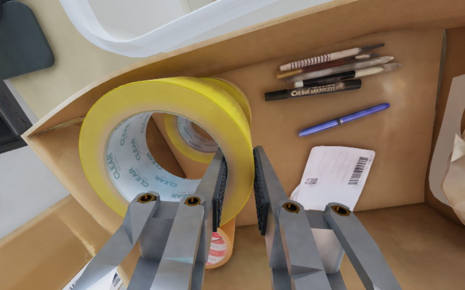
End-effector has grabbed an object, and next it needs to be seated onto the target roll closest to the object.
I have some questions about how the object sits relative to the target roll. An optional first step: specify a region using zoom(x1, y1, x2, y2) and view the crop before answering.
zoom(130, 50, 300, 220)
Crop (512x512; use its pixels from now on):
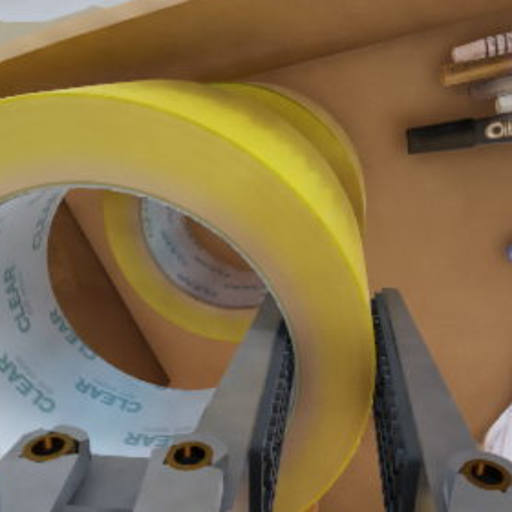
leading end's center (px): [182, 272]
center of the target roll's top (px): [231, 223]
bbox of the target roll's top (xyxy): [101, 81, 365, 342]
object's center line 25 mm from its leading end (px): [159, 304]
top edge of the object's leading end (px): [162, 79]
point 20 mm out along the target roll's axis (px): [220, 234]
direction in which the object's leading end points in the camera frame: [0.05, -0.39, 0.92]
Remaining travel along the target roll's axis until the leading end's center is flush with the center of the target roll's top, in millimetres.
Can't tell exactly from this far: probably 56 to 82 mm. A closer look would settle it.
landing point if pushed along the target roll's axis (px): [232, 220]
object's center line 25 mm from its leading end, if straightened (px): [154, 300]
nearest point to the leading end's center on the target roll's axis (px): [180, 275]
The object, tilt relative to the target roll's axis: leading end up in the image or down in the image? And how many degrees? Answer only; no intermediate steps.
2.8° up
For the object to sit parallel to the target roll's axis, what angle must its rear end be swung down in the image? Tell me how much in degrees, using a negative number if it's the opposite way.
-2.8
